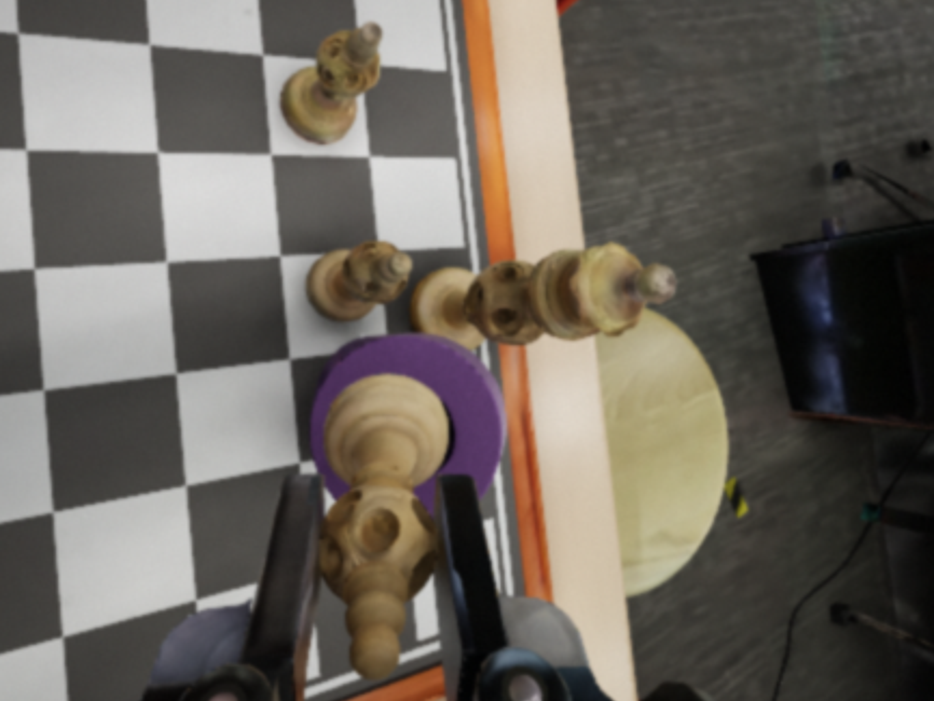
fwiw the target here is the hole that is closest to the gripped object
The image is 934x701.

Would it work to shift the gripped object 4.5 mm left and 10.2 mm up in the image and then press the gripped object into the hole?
No. That move goes the wrong way. Tilt the gripped object's back end 11.4 degrees left and 19.7 degrees up in the image, pivoting on its leading end. Move the gripped object 4.5 mm left and 10.2 mm down in the image. Then push it straight in.

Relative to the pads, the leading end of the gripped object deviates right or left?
right

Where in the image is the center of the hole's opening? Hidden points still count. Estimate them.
(403, 434)

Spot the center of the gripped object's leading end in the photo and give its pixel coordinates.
(387, 423)

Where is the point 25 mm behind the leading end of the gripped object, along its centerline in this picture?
(382, 485)

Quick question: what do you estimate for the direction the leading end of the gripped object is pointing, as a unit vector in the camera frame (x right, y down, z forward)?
[-0.07, -0.31, 0.95]

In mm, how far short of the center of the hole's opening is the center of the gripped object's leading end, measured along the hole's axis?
36.9 mm

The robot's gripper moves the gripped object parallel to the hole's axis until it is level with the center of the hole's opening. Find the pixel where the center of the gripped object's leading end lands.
(417, 401)

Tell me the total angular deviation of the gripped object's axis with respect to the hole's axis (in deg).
23.0 degrees
